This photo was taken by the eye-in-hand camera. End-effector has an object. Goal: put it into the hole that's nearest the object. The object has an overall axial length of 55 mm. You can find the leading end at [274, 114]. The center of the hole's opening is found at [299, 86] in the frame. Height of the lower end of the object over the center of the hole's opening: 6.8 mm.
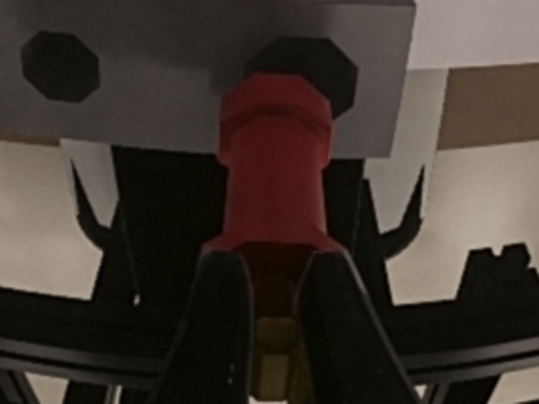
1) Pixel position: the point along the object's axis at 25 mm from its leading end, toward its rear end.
[274, 211]
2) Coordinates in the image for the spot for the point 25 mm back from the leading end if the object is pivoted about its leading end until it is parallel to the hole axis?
[275, 210]
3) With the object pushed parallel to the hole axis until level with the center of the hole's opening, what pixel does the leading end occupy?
[274, 93]
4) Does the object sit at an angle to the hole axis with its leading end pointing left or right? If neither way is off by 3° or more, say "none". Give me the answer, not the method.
none
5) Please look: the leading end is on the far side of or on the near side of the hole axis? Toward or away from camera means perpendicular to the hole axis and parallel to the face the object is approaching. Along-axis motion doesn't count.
Far side
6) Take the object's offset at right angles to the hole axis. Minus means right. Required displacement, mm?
-4.9 mm
